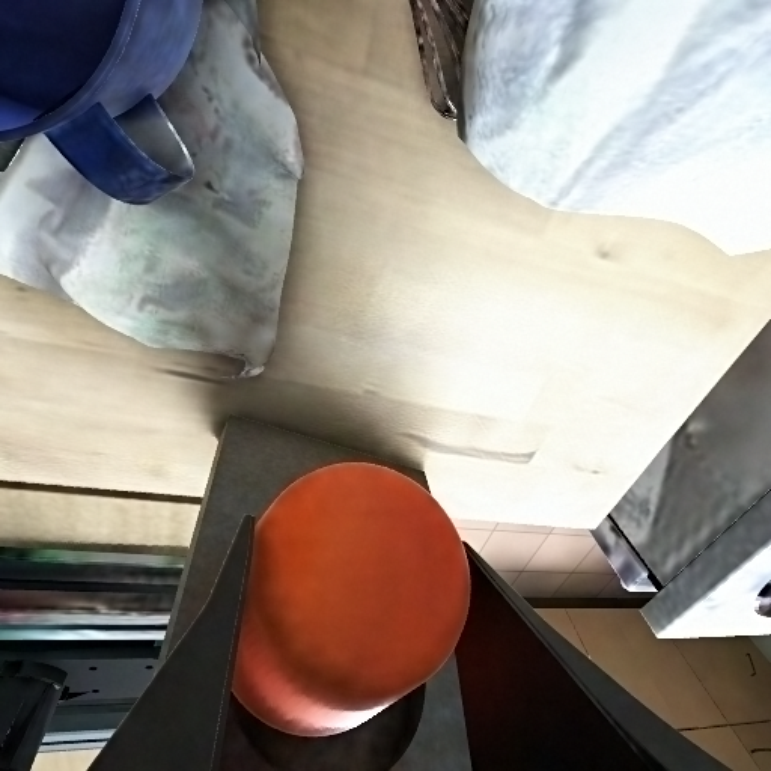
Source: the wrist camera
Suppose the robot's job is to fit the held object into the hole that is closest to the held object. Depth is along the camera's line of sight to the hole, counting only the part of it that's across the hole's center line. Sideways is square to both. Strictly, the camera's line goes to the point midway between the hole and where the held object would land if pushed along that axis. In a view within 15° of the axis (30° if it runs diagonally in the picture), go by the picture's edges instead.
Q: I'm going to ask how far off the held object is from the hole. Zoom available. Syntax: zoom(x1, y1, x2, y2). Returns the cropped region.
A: zoom(90, 371, 490, 771)
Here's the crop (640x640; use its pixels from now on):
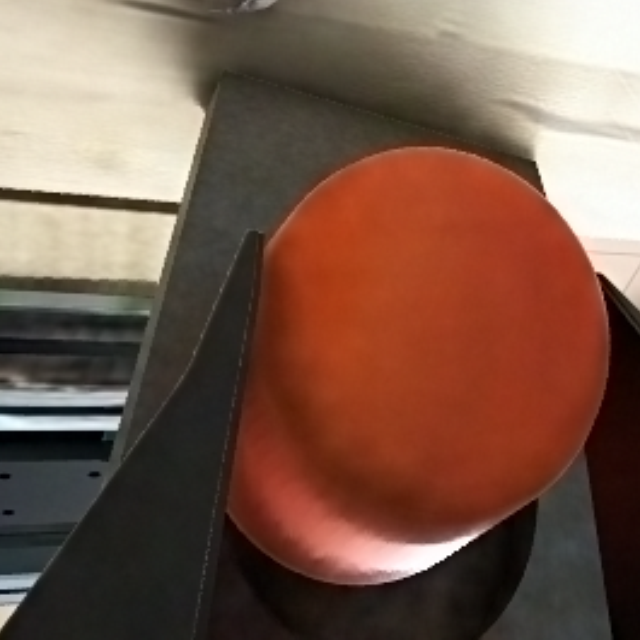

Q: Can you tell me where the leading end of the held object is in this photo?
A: (373, 370)

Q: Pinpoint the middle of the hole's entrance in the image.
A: (389, 438)

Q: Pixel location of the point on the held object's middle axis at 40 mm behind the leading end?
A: (424, 302)

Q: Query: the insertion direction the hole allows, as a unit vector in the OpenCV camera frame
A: [-0.47, 0.77, 0.43]

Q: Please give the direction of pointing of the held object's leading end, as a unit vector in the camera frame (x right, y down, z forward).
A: [-0.33, 0.66, 0.67]

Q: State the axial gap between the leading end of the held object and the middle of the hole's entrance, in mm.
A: 11 mm

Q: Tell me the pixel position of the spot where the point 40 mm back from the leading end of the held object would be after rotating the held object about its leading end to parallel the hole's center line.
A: (456, 260)

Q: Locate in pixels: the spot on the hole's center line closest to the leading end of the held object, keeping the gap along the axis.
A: (411, 413)

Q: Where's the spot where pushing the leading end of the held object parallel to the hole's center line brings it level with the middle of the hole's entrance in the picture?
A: (353, 396)

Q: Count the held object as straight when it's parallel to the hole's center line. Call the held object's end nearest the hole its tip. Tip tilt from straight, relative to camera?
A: 17.1° away from the camera.

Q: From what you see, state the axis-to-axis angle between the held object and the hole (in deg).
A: 17.1°
